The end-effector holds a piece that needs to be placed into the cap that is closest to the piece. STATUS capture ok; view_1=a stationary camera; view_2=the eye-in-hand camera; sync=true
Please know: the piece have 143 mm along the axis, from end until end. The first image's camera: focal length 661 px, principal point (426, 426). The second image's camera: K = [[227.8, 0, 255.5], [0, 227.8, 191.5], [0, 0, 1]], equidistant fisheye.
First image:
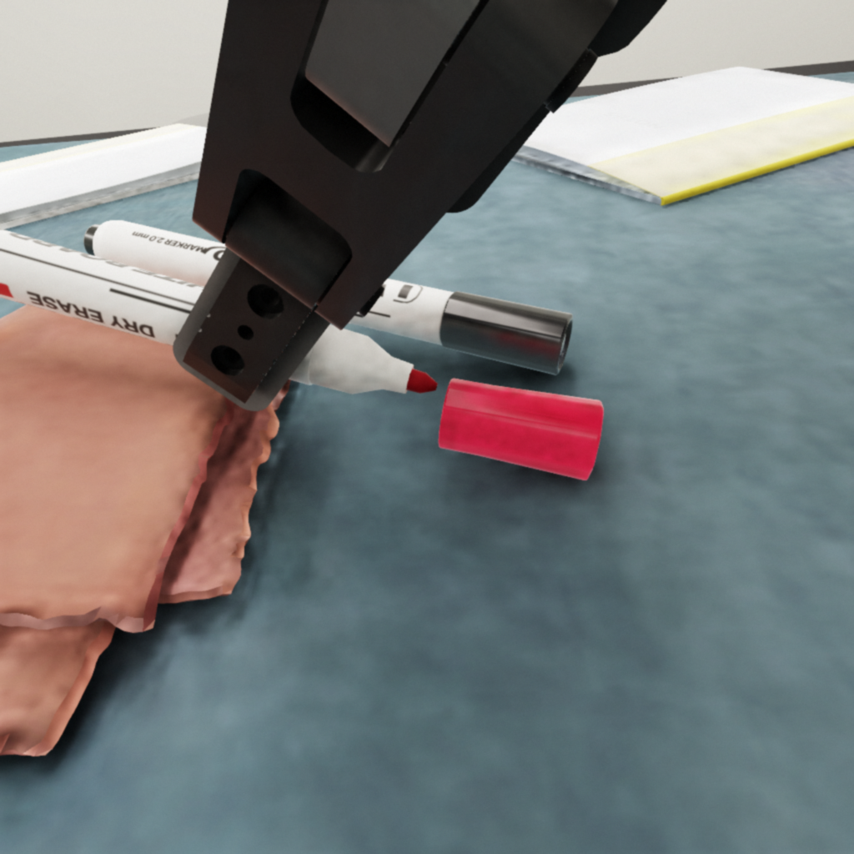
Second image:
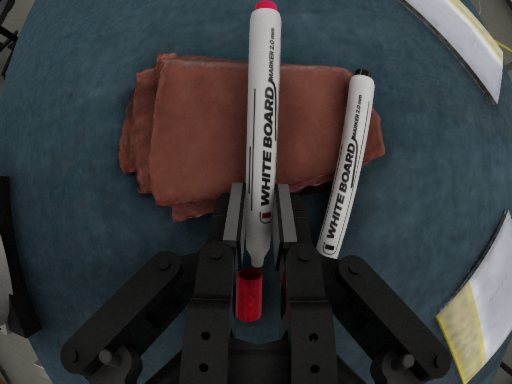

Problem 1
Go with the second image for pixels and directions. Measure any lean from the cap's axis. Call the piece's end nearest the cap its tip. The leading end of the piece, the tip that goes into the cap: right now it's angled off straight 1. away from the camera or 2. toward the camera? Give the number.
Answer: 1

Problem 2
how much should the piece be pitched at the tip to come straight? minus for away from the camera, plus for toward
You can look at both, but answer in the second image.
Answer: +7°

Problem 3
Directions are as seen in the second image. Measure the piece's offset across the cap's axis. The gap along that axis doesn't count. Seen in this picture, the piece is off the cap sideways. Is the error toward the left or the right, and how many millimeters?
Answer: Toward the right, 4.1 mm

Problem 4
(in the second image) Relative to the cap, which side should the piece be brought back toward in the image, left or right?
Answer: Left

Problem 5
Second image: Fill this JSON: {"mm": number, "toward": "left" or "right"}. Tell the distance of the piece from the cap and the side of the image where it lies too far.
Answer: {"mm": 4.1, "toward": "right"}

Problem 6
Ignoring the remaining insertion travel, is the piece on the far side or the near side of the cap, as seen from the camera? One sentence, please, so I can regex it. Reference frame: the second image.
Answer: It is on the near side.

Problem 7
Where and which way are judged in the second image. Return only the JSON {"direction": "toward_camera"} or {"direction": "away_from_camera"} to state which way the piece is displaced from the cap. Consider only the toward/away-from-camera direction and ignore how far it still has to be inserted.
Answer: {"direction": "toward_camera"}

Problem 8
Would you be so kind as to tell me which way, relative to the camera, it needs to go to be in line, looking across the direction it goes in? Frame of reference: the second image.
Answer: Away from the camera
